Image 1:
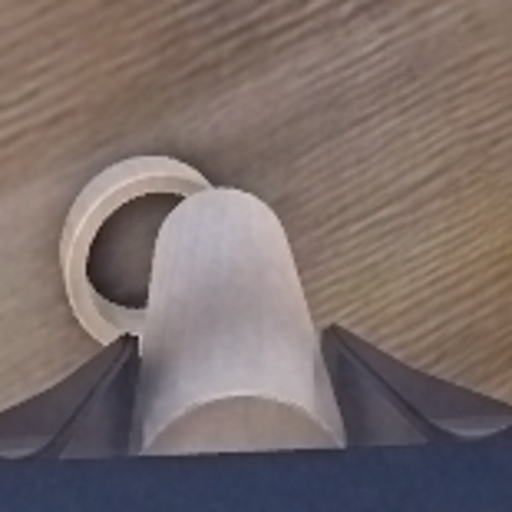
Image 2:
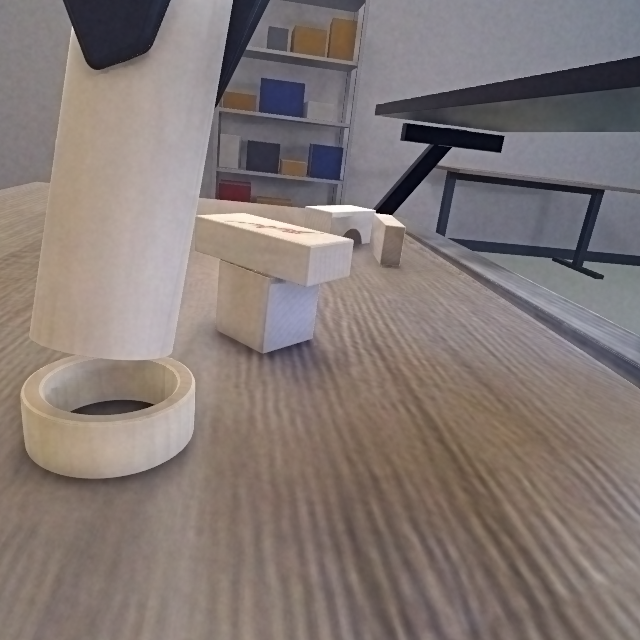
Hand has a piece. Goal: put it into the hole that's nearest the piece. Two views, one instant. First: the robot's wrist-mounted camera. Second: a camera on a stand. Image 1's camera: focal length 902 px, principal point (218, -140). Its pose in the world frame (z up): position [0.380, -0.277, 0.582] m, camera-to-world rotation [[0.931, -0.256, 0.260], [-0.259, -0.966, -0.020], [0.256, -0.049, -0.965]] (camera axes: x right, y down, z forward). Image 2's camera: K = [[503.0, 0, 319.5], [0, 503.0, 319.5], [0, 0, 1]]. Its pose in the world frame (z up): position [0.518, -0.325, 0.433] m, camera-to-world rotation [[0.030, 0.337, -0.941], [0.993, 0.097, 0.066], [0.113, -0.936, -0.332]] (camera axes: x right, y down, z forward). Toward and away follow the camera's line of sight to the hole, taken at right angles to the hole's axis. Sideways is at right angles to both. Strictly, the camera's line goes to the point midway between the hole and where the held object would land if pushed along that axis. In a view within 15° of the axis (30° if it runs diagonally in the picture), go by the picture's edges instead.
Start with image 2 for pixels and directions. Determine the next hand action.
Swing the piece's back end 9 degrees left and 10 degrees towards the camera, pivoting on its leading end. Shift the piece 2 mm right and 13 mm away from the camera. Then guide it straight in.
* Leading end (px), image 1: (221, 257)
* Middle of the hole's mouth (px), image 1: (155, 263)
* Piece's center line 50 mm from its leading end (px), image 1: (229, 364)
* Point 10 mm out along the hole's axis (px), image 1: (164, 280)
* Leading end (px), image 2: (104, 342)
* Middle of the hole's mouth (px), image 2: (113, 380)
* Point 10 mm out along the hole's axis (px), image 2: (112, 345)
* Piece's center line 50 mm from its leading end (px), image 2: (139, 118)
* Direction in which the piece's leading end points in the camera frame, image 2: [-0.20, 0.97, 0.11]
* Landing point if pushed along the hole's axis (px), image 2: (106, 406)
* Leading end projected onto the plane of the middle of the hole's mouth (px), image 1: (203, 231)

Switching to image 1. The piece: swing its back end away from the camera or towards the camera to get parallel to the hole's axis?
Away

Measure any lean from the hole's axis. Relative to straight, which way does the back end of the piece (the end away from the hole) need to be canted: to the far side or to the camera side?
Far side
